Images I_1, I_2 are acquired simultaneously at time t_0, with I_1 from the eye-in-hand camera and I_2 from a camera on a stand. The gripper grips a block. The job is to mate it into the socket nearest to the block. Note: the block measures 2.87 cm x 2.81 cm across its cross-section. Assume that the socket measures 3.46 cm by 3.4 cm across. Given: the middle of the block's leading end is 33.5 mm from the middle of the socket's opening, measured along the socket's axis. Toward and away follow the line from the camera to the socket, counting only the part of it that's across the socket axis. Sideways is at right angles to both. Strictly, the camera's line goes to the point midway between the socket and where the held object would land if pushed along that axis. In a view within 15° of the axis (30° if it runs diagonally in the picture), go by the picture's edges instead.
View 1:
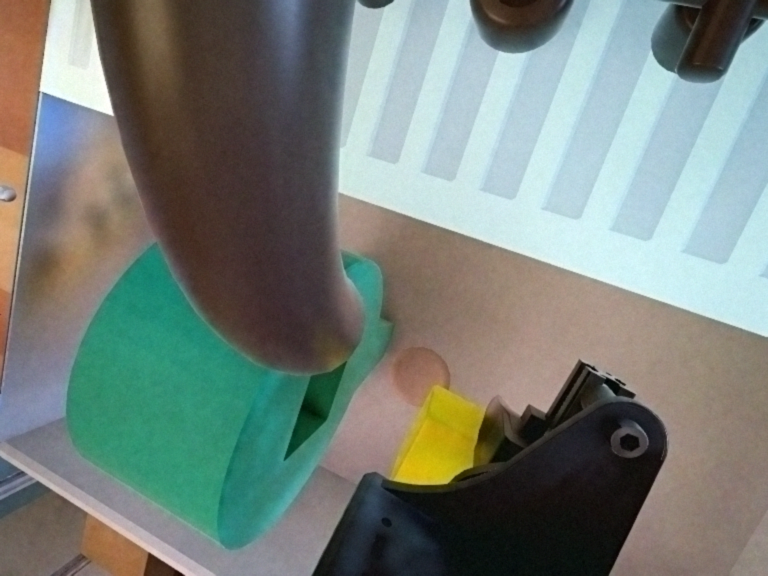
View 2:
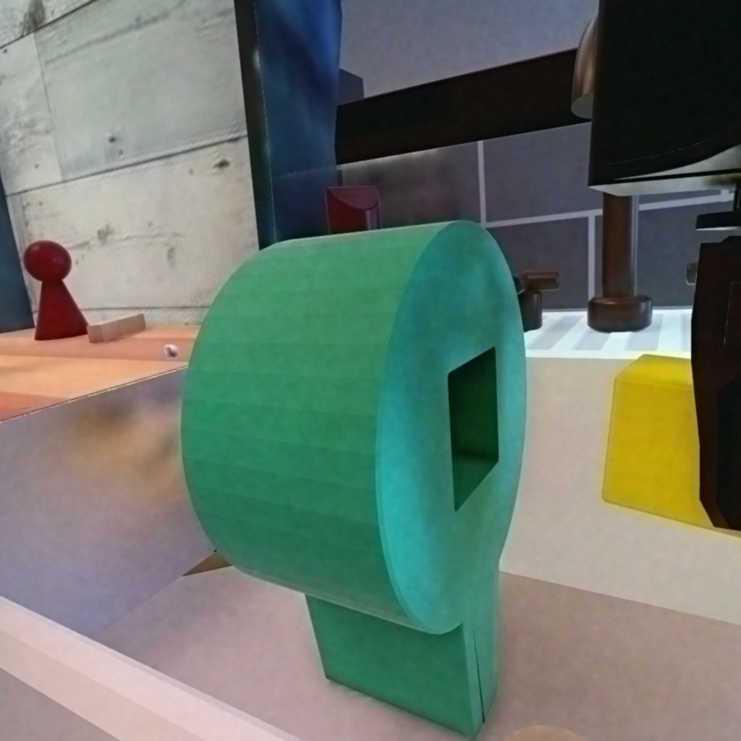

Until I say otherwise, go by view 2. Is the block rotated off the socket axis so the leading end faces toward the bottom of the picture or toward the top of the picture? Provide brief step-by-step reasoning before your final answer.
Leading end at x=622, y=422
10 mm back along its center line: x=671, y=431
If it were straight, that would be at x=672, y=426
The difference has a component of 5.0 px toward the bottom of the picture
At about 4.59 px/mm, that's 5.0 / 4.59 = 1.1 mm
Its back end leans asin(1.1 / 10) = 6° that way, so its leading end points toward the top of the picture
So: Up

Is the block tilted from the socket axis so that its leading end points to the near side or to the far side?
Far side

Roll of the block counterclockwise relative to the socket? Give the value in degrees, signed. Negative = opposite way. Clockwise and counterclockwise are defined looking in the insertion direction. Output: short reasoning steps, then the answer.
Across its leading end, its midline runs from x=615, y=479 to x=628, y=362
Matched to the socket, that would run from x=615, y=478 to x=628, y=363
So it's rolled about 2° clockwise
So: -2

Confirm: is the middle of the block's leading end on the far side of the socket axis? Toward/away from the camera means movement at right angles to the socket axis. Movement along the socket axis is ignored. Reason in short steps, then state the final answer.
View 2: leading end at x=622, y=422, socket at x=476, y=423
View 1: leading end at x=411, y=434, socket at x=321, y=396
Let g be the gap along the axis, d the offset away from view 2's camera, and s the offset downward in view 2
s ≈ -3.1 mm
In view 2 it looks 32.5 mm out along the axis: 0.94 g + 0.33 d = 32.5
In view 1 it looks -1.8 mm across the axis (down is positive): -0.98 d - 0.17 s = -1.8
Solving: g = 33.7 mm, d = 2.4 mm
So: Yes
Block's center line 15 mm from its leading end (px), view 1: x=453, y=457
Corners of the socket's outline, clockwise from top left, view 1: x=314, y=366, x=354, y=341, x=326, y=420, x=282, y=463
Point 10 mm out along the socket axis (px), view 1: x=346, y=409
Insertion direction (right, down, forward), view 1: [-0.90, -0.36, 0.23]
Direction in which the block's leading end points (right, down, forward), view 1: [-0.88, -0.45, 0.13]
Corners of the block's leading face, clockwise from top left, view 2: x=613, y=374, x=641, y=352, x=628, y=460, x=599, y=502
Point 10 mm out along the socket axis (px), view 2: x=515, y=426
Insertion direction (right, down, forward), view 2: [-0.86, -0.04, 0.51]
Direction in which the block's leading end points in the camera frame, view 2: [-0.80, -0.14, 0.58]
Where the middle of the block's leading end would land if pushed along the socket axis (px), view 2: x=480, y=411
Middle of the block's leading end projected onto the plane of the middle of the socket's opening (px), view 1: x=321, y=390
